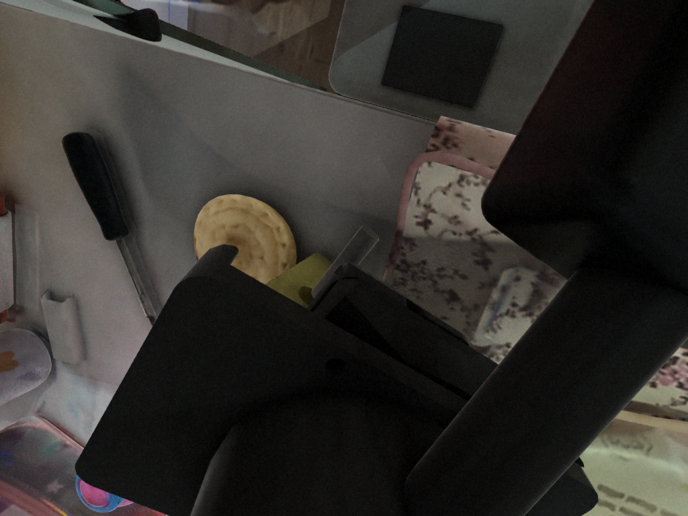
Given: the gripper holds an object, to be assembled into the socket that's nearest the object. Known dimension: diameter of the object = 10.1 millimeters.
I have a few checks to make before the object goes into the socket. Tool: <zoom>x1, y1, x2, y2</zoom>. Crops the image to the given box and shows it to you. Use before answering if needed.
<zoom>260, 240, 390, 370</zoom>
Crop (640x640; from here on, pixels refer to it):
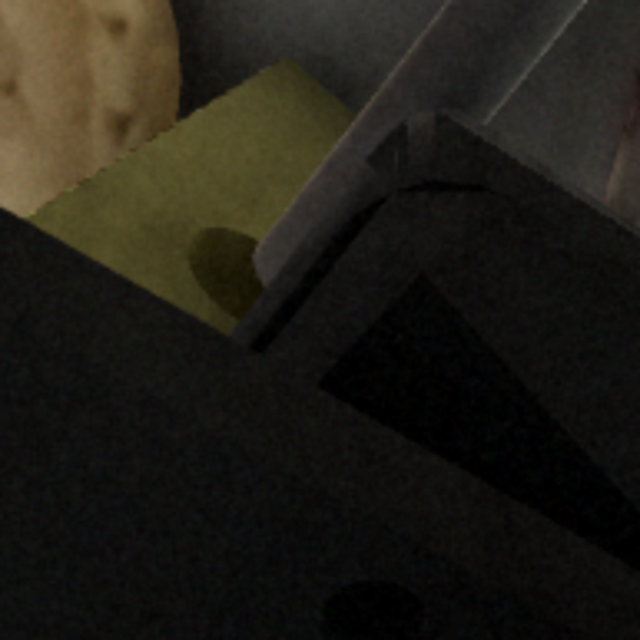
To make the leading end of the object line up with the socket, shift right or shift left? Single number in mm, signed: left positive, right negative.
3.9
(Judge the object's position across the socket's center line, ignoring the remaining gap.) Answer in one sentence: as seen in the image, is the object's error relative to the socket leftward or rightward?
Its error is rightward.
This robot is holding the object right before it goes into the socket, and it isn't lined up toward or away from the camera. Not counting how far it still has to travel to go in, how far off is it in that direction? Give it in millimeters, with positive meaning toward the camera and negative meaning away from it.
+8.2 mm
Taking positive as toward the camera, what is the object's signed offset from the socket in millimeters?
+8.2 mm
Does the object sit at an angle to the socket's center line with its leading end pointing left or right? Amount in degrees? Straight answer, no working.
right, 0.8°
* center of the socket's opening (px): [247, 279]
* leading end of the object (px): [287, 288]
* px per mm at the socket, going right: 9.2
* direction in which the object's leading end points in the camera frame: [-0.57, 0.72, 0.40]
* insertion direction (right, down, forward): [-0.57, 0.71, 0.42]
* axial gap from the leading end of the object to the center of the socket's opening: 7.3 mm
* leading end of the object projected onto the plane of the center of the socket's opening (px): [249, 335]
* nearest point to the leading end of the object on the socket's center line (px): [284, 233]
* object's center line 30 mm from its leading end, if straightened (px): [457, 81]
